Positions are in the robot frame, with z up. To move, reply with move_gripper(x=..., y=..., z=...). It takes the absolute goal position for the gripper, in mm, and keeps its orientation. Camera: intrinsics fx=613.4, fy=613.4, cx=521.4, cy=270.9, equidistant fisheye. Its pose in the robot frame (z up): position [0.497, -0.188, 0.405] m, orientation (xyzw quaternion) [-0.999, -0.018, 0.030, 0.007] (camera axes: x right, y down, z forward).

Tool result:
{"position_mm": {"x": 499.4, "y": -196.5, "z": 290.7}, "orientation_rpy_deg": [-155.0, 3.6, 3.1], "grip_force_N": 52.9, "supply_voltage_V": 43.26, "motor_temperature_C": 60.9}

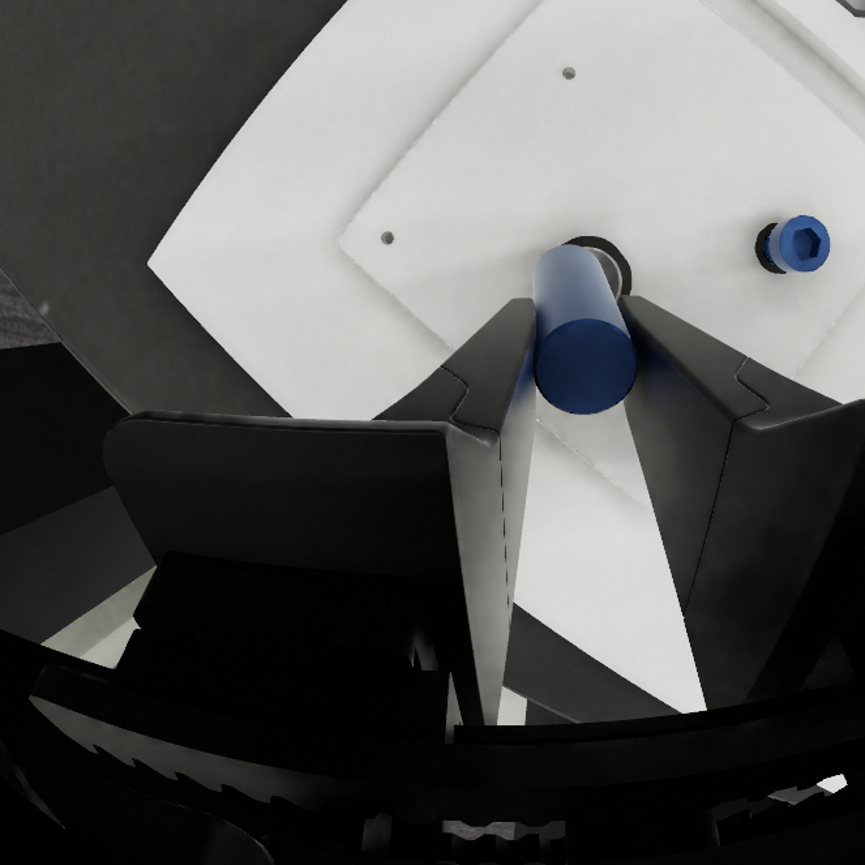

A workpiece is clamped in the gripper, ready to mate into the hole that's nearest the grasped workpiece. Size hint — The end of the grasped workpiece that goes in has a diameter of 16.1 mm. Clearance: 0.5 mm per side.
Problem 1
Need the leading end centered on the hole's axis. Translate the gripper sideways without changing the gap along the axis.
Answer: move_gripper(x=504.1, y=-197.3, z=290.7)
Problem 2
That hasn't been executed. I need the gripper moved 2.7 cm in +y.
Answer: move_gripper(x=499.4, y=-169.5, z=290.7)
